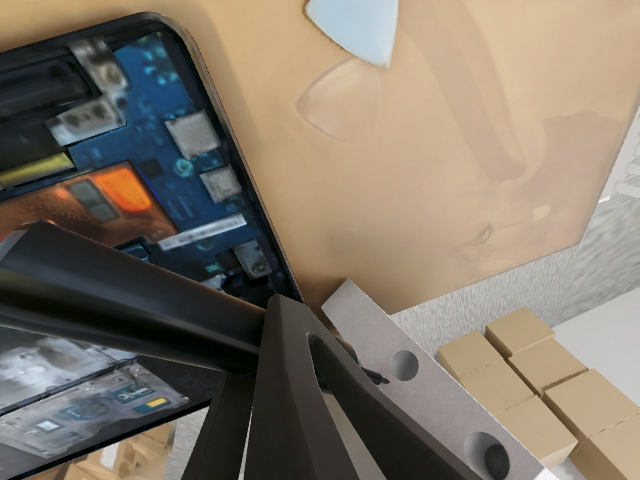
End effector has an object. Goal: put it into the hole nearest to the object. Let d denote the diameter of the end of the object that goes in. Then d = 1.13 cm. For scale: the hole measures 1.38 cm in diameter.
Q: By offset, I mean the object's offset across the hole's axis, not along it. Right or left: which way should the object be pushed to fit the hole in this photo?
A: It should be pushed to the right.
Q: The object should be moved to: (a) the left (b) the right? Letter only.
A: b
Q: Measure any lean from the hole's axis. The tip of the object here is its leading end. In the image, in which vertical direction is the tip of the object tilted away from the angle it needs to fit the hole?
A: Up
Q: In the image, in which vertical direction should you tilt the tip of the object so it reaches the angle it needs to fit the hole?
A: Down
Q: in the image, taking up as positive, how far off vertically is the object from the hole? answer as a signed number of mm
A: -7.0 mm
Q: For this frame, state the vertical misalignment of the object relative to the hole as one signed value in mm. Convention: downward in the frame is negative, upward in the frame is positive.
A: -7.0 mm
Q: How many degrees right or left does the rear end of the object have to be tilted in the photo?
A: 5.6° right.
